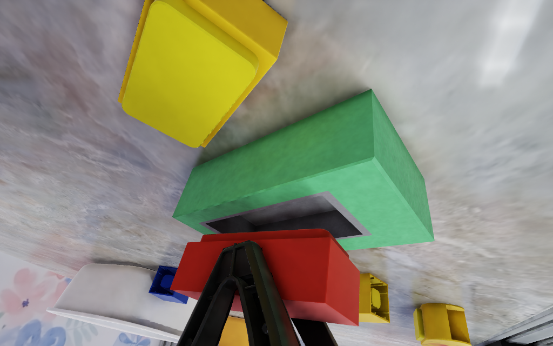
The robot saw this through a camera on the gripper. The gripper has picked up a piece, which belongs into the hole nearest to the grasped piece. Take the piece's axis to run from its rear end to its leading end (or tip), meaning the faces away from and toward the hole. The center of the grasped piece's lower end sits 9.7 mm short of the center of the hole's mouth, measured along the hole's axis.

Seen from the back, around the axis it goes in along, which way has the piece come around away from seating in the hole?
Clockwise

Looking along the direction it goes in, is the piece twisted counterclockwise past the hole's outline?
No.

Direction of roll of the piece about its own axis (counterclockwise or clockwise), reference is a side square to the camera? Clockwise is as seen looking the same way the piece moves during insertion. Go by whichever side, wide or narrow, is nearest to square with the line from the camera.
Counterclockwise

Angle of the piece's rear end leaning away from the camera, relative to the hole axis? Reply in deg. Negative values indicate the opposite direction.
1.3

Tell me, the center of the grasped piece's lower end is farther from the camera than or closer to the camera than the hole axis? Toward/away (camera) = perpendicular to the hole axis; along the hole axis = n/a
Closer

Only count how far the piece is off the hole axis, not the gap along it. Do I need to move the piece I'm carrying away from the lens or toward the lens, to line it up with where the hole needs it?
I need to move it away from the lens.

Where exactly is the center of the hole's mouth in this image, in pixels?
(278, 228)

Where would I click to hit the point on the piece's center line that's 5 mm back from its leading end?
(269, 256)

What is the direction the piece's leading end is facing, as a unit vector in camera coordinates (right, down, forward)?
[0.18, -0.81, 0.56]

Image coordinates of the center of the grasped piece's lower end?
(271, 245)

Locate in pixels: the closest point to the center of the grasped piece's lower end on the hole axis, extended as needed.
(274, 249)

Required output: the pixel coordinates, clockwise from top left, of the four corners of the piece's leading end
(199, 234), (326, 227), (351, 257), (235, 256)

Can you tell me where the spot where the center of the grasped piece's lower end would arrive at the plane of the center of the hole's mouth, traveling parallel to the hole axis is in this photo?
(275, 224)

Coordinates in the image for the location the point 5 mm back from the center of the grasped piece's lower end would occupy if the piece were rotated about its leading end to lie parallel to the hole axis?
(269, 256)

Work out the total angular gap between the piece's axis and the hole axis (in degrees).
1.6
